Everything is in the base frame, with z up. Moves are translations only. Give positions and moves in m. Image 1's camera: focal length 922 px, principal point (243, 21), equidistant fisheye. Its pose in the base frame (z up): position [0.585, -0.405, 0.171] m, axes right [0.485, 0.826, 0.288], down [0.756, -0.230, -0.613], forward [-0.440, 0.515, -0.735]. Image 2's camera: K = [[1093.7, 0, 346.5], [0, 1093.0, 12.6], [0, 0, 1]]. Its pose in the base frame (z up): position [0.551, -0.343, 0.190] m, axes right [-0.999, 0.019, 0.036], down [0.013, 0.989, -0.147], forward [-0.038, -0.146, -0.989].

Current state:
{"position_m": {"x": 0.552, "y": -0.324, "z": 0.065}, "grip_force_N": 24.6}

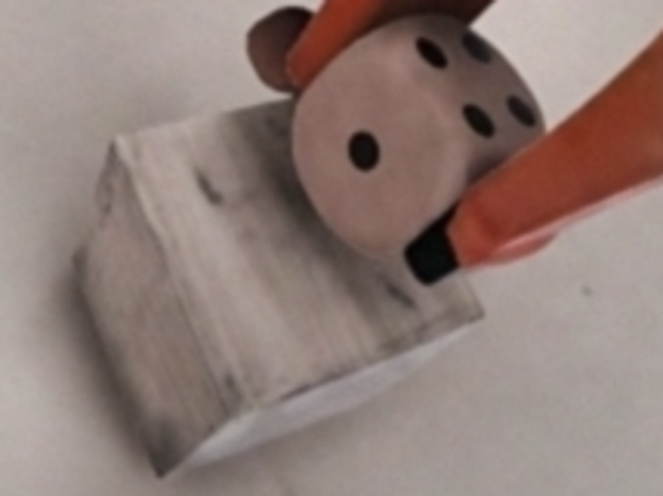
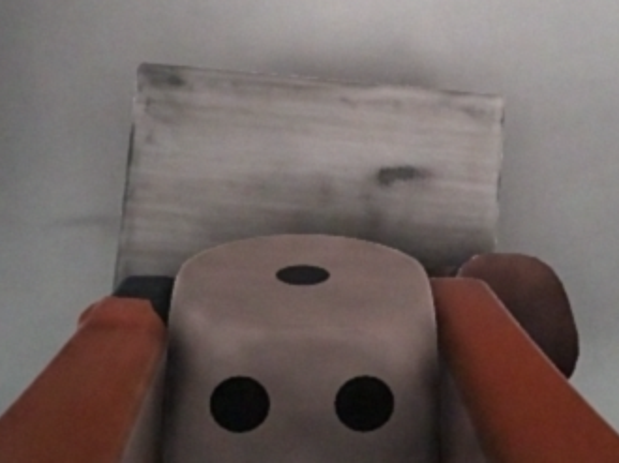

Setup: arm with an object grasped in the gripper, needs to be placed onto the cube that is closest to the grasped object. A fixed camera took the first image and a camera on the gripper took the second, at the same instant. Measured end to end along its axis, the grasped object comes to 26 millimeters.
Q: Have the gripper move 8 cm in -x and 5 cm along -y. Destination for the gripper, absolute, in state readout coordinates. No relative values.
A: {"x": 0.472, "y": -0.374, "z": 0.065}

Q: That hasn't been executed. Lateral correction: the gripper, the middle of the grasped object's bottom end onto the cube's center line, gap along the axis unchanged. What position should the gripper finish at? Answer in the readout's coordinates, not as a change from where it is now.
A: {"x": 0.551, "y": -0.332, "z": 0.065}

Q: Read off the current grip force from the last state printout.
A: 24.6 N
